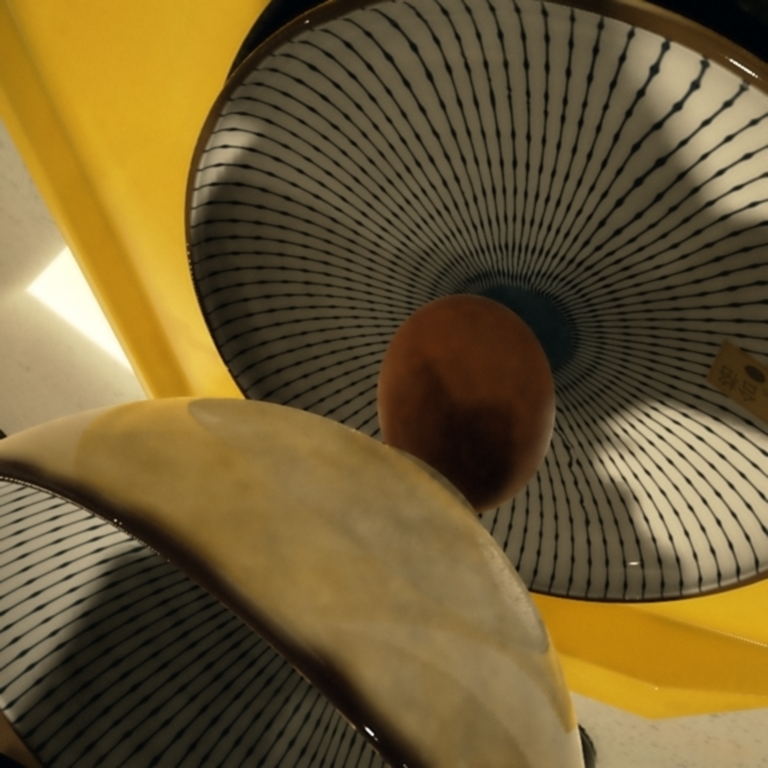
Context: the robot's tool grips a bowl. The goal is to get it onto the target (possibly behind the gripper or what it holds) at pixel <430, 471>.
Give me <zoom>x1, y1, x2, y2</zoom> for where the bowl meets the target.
<zoom>120, 308, 580, 768</zoom>
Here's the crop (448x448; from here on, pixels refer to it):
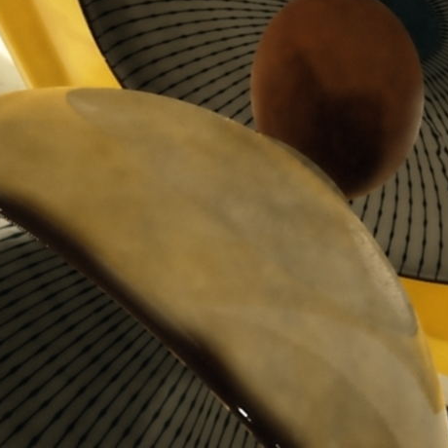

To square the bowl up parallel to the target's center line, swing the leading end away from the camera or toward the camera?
toward

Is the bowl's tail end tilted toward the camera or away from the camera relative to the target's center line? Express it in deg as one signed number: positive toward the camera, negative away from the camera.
9

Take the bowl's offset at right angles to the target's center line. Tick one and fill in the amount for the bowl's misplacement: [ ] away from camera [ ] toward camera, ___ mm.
Away from camera, 3.5 mm

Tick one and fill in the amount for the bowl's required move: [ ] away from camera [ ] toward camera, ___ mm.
Toward camera, 3.5 mm

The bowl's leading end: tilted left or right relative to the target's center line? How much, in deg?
right, 5°

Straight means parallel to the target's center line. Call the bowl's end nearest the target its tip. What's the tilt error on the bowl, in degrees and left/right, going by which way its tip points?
5° right

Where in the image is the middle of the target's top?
(302, 158)

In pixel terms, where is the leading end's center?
(266, 215)

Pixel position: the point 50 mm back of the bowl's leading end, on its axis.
(129, 406)

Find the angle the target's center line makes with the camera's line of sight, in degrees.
55°

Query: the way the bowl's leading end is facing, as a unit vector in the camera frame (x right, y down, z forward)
[0.47, -0.49, 0.73]

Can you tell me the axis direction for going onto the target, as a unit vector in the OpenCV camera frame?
[0.43, -0.64, 0.63]

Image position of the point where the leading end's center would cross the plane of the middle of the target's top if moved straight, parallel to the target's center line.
(295, 164)

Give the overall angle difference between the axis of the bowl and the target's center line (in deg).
11°
